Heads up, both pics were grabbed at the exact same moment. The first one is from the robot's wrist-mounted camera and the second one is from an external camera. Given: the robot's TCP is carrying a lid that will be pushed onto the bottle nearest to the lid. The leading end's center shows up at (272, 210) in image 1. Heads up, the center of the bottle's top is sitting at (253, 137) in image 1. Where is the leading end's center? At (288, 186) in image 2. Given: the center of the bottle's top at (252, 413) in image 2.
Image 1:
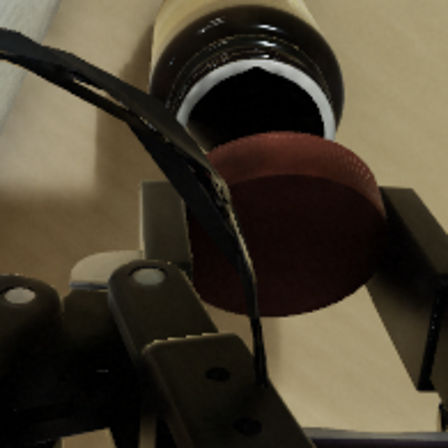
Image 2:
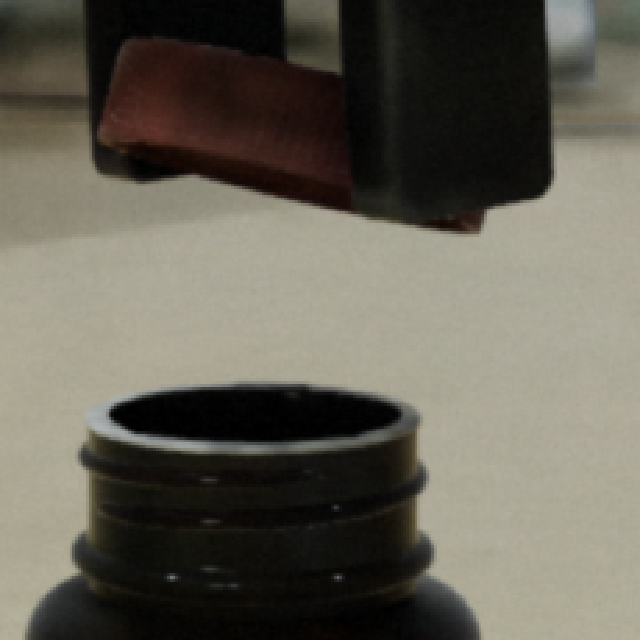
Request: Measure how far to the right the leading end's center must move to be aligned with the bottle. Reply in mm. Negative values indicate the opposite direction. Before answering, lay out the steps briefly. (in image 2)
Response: Leading end at (288, 186), bottle at (252, 413)
Gap along the axis ≈ 23.0 mm
Pushed straight on, it lands at (288, 403)
Its miss has a component of 35.9 px to the right
Scale that way ≈ 9.63 px/mm
Offset = 35.9 / 9.63 = 3.7 mm
Answer: -3.7
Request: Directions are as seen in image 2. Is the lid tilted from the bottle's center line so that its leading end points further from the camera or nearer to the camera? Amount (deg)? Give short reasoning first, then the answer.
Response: If it were straight, the lid would be seen about 80° from end-on
It's seen about 94° from end-on
Its tail end leans 94 - 80 = 14° further from the camera, so its leading end points nearer to the camera
Answer: 14 degrees nearer
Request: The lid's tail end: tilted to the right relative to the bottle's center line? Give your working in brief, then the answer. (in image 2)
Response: Leading end at (288, 186)
10 mm back along its center line: (311, 92)
If it were straight, that would be at (289, 90)
The difference has a component of 22.7 px to the right
At about 9.65 px/mm, that's 22.7 / 9.65 = 2.4 mm
Its tail end leans asin(2.4 / 10) = 14° that way, so its leading end points to the left
Answer: yes
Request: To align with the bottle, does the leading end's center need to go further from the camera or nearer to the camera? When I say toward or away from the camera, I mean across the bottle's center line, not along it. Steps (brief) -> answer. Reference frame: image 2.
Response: Image 2: leading end at (288, 186), bottle at (252, 413)
Image 1: leading end at (272, 210), bottle at (253, 137)
Let g be the gap along the axis, d the offset away from image 2's camera, and s the offset to the right in image 2
s ≈ 3.7 mm
In image 2 it looks 23.6 mm out along the axis: 0.98 g + 0.2 d = 23.6
In image 1 it looks 14.9 mm out along the axis: 0.38 g + 0.75 d + 0.55 s = 14.9
Solving: g = 23.0 mm, d = 5.5 mm
Answer: nearer
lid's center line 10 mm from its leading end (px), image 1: (278, 249)
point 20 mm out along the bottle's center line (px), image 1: (262, 174)
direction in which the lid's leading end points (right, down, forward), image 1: [0.02, -0.67, 0.74]
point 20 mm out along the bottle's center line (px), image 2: (252, 223)
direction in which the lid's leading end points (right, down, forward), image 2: [-0.24, 0.97, -0.05]
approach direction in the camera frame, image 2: [0.00, 0.98, 0.19]
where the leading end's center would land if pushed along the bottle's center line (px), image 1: (261, 164)
